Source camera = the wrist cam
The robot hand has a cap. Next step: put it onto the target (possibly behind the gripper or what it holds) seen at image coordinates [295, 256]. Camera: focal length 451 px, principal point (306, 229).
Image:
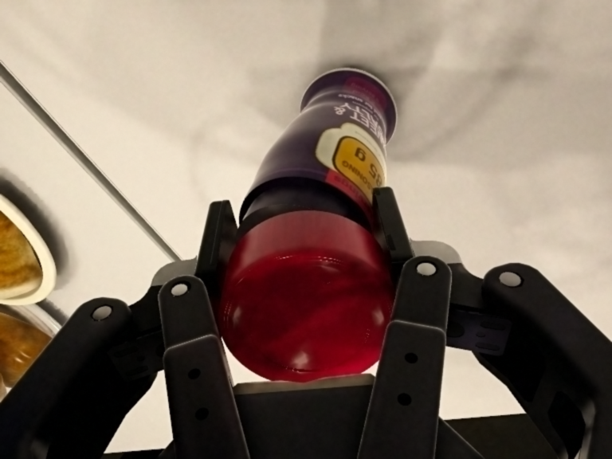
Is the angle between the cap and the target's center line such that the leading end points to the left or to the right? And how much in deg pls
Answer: Left, 11°

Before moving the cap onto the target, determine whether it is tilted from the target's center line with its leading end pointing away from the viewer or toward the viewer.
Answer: Away

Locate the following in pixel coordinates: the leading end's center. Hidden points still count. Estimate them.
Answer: (307, 281)

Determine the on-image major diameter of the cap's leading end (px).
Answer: 162 px

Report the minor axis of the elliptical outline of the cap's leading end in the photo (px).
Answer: 131 px

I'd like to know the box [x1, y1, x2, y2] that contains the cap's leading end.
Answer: [226, 209, 389, 341]

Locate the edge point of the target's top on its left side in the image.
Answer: (235, 235)

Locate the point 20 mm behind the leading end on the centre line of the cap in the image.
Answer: (309, 325)

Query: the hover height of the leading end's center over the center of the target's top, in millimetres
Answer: 9.6 mm

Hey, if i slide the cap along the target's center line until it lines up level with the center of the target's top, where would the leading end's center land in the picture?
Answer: (314, 260)

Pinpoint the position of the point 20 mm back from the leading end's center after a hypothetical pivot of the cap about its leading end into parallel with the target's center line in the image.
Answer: (291, 332)

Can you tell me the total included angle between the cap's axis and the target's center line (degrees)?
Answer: 17°
